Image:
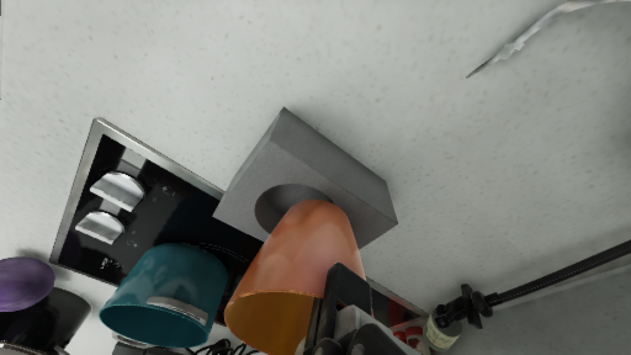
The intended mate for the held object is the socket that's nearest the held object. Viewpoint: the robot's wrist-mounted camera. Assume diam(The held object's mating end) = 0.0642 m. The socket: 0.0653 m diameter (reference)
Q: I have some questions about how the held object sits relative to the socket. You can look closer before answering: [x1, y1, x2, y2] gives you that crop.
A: [180, 85, 450, 355]
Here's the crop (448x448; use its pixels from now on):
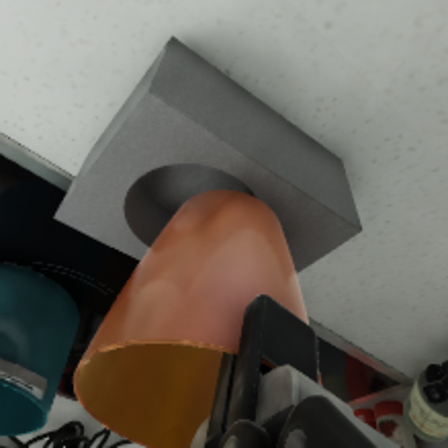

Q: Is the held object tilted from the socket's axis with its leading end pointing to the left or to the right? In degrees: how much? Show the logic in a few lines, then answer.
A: Leading end at (228, 229)
50 mm back along its center line: (211, 327)
If it were straight, that would be at (221, 331)
The difference has a component of 10.6 px to the left
At about 2.7 px/mm, that's 10.6 / 2.7 = 3.9 mm
Its back end leans asin(3.9 / 50) = 4° that way, so its leading end points to the right
=> right, 4°

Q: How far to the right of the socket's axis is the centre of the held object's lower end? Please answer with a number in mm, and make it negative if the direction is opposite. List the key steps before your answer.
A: Leading end at (228, 229), socket at (192, 217)
Gap along the axis ≈ 2.5 mm
Pushed straight in, it lands at (228, 225)
Its miss has a component of 36.0 px to the right
Scale that way ≈ 2.11 px/mm
Offset = 36.0 / 2.11 = 17.1 mm
=> 17.1

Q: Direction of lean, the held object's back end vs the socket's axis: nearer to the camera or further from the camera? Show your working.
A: If it were straight, the held object would be seen about 48° from end-on
It's seen about 46° from end-on
Its back end leans 48 - 46 = 2° nearer to the camera, so its leading end points further from the camera
=> nearer

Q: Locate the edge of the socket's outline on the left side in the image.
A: (123, 210)

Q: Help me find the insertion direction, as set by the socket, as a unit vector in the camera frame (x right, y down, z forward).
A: [0.05, -0.60, 0.80]
